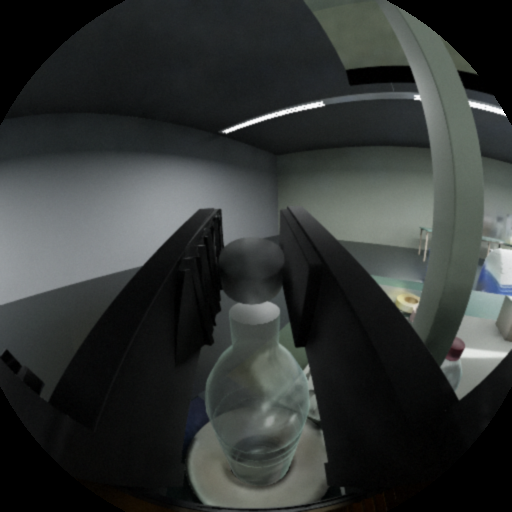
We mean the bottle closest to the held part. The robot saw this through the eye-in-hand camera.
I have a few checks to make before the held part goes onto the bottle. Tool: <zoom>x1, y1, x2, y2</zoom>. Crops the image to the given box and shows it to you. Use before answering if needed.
<zoom>190, 230, 300, 340</zoom>
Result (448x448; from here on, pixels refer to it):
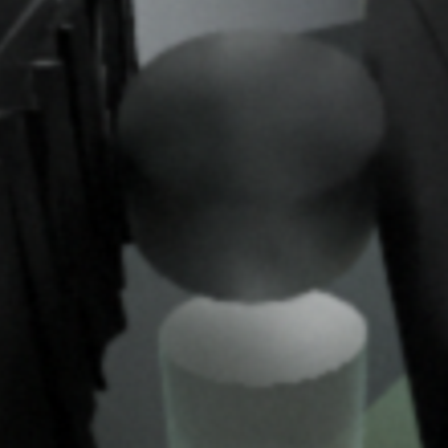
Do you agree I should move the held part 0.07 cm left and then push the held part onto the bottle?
No. That move goes the wrong way. Swing the held part's back end 26.9° to the far side, pivoting on its lower end. Shift the held part 0.07 cm right. Then push it straight on.
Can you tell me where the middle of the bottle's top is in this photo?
x=262, y=329
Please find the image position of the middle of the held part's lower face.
x=252, y=209
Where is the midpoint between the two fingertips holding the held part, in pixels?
x=249, y=40
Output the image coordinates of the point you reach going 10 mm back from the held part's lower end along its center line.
x=250, y=135
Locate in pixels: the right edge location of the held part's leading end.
x=375, y=205
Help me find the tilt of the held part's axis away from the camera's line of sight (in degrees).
42.7
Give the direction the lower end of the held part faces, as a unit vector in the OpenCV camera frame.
[0.00, 0.77, 0.64]
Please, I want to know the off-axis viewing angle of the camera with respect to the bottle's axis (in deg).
61.0
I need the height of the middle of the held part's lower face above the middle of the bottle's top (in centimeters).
1.37
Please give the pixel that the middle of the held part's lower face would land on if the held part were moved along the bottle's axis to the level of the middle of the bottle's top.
x=256, y=328
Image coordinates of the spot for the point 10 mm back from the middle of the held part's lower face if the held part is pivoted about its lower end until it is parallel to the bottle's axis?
x=249, y=112
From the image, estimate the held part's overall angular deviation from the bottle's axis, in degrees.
26.9
